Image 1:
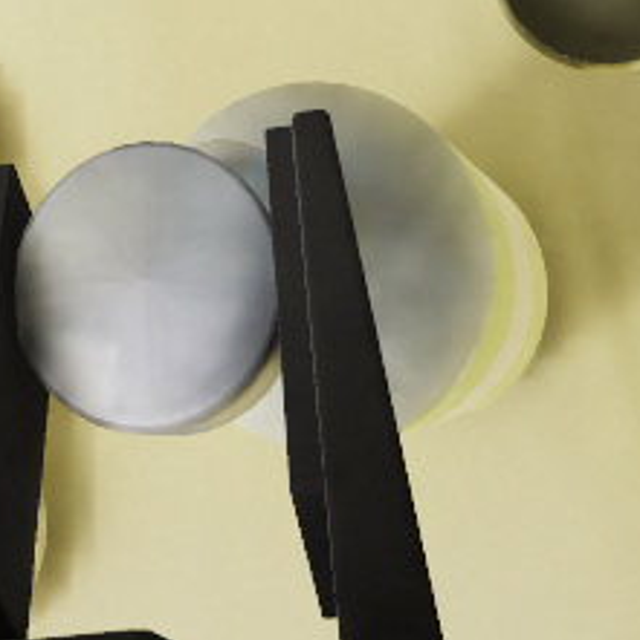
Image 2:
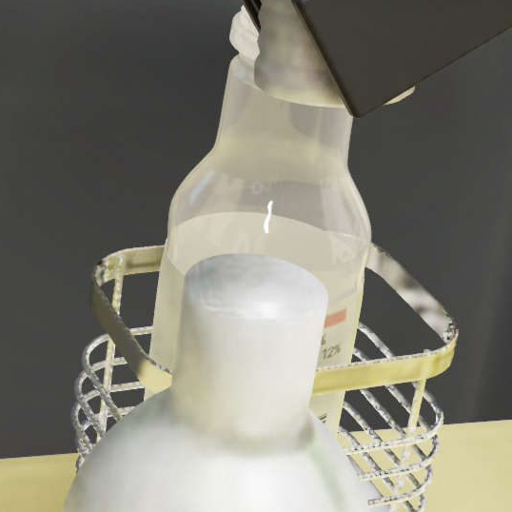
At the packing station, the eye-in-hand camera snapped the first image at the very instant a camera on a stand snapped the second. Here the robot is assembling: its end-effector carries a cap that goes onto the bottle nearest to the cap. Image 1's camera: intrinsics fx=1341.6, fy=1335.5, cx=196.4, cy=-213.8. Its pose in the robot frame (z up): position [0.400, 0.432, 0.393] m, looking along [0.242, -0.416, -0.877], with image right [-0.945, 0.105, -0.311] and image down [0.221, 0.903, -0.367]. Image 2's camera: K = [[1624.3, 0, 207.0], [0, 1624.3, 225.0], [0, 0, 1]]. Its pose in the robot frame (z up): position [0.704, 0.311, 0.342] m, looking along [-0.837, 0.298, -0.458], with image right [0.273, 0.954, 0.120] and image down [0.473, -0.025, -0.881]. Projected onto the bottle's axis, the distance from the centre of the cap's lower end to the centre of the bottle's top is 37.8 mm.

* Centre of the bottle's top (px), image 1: (218, 232)
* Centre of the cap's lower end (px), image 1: (179, 300)
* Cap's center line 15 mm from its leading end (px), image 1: (157, 287)
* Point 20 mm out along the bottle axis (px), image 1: (174, 221)
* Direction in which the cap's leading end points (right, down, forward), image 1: [0.14, 0.44, 0.89]
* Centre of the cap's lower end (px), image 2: (333, 89)
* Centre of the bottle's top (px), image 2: (256, 288)
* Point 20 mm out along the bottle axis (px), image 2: (271, 193)
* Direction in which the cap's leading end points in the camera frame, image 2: [-0.03, 0.95, 0.32]
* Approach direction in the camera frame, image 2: [-0.12, 0.88, 0.46]
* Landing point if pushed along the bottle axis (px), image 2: (302, 271)
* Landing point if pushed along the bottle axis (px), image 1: (264, 308)
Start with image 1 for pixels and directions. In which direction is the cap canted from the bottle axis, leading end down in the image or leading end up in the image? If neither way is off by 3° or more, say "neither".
Down
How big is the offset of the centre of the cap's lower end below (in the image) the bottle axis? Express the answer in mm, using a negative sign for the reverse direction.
9.1
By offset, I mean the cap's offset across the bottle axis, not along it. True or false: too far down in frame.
True
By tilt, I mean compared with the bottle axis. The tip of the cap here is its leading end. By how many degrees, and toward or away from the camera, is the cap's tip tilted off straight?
9.0 degrees, away from the camera.
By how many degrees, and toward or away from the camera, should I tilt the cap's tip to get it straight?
9.0 degrees, toward the camera.
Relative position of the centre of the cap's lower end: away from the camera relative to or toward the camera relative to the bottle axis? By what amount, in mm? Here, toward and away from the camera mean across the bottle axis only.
Toward, 8.5 mm
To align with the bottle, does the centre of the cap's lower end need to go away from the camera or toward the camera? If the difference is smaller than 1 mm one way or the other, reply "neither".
Away
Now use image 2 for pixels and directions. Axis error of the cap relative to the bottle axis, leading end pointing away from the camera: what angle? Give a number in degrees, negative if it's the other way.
-8.4
